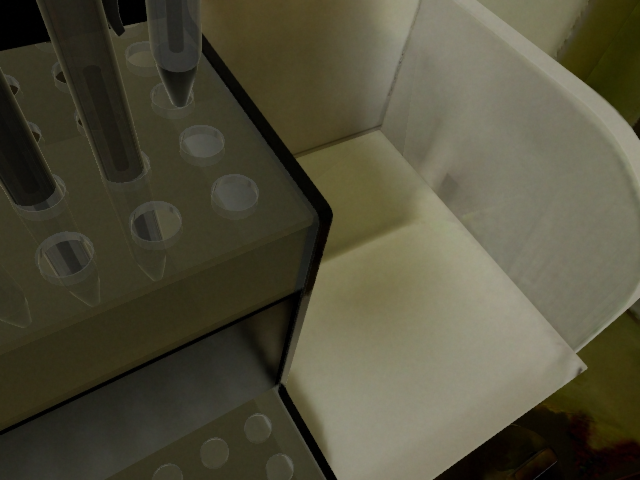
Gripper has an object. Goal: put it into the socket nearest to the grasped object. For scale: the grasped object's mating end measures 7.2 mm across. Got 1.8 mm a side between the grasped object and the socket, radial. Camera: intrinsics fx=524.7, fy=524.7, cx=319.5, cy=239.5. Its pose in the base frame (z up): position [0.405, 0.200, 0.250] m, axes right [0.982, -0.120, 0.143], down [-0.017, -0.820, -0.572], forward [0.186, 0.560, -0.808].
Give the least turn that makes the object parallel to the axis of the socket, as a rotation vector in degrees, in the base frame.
[-7, -2, 0]
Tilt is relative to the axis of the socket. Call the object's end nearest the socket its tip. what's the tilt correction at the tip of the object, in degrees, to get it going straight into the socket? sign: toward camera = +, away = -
+7°
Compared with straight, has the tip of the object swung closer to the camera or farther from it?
farther
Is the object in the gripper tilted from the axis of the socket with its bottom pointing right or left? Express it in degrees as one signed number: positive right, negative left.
-2
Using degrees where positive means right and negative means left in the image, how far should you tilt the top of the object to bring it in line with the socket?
-2°
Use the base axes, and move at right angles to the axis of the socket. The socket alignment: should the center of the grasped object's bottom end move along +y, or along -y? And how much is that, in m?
+y, 0.001 m
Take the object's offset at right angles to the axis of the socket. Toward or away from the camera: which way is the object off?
Toward the camera
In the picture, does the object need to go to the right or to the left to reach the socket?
It needs to go to the right.
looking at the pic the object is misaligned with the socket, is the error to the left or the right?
to the left
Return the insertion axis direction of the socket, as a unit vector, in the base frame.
[0.00, 0.00, -1.00]
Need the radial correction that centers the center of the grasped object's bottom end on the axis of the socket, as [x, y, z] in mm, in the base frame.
[4.7, 1.4, 0.0]
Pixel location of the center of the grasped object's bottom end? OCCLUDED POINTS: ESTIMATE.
(179,104)
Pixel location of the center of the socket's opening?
(201,141)
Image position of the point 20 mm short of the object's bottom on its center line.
(175,36)
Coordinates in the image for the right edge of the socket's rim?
(222,140)
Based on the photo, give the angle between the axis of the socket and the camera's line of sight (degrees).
45°
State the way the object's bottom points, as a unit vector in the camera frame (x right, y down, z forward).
[-0.19, 0.47, 0.86]
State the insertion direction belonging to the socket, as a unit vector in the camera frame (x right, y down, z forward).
[-0.14, 0.57, 0.81]
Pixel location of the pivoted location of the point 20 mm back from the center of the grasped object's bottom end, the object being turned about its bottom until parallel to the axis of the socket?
(172,29)
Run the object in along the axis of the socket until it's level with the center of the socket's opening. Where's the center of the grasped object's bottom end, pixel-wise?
(183,144)
